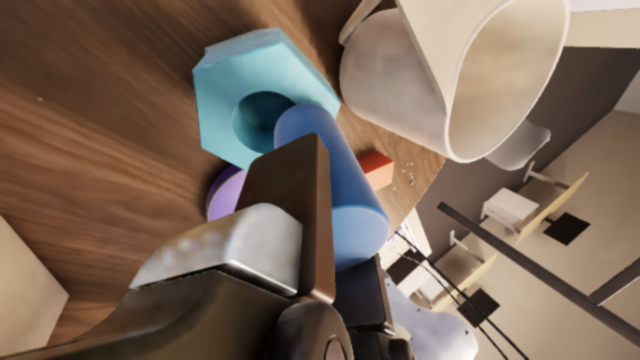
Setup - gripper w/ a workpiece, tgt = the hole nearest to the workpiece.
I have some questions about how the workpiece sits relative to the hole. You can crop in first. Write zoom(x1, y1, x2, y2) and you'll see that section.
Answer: zoom(120, 60, 420, 360)
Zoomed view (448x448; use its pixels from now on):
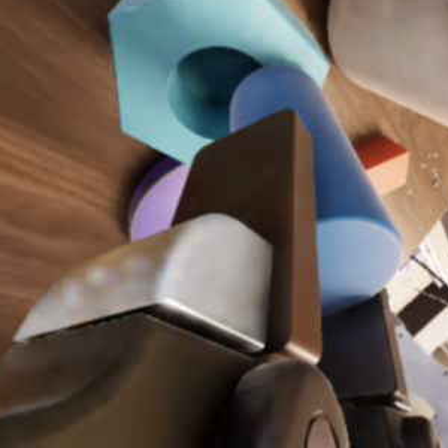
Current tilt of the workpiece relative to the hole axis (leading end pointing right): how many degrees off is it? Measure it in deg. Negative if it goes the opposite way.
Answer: -1
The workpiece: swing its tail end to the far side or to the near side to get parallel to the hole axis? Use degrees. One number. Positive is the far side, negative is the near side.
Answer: 4
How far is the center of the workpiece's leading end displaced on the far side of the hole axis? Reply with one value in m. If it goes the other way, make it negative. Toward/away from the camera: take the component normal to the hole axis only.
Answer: 0.003
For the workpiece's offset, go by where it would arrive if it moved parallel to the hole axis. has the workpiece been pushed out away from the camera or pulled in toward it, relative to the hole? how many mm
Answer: pushed out away from the camera, 3 mm
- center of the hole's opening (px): (223, 99)
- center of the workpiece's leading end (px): (278, 111)
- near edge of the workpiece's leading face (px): (276, 64)
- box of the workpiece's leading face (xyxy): [230, 63, 323, 150]
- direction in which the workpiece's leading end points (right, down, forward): [-0.18, -0.64, 0.75]
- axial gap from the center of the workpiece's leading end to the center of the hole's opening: 0.004 m
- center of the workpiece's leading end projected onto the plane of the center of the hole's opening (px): (277, 105)
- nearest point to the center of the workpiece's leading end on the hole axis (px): (223, 105)
